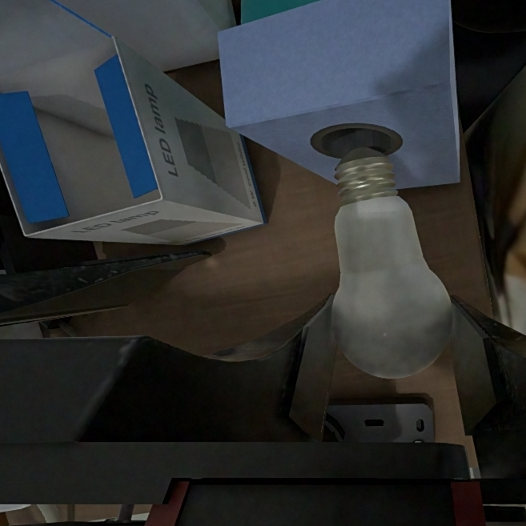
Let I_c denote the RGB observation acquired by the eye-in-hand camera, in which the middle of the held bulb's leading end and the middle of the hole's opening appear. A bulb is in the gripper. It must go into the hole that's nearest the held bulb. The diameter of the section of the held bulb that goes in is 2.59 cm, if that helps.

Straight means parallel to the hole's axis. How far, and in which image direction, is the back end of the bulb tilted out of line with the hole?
9° to the right
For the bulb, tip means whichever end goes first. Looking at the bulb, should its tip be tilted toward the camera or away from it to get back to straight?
away
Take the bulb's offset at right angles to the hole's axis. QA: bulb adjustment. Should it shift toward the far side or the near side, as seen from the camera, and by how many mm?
Near side, 1.6 mm
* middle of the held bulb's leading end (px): (359, 150)
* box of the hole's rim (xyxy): [319, 127, 393, 157]
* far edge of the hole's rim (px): (358, 157)
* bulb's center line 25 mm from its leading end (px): (371, 210)
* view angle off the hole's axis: 69°
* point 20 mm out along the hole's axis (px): (359, 193)
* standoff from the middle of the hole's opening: 1.8 mm
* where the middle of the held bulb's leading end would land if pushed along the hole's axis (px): (359, 145)
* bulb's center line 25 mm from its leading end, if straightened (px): (362, 210)
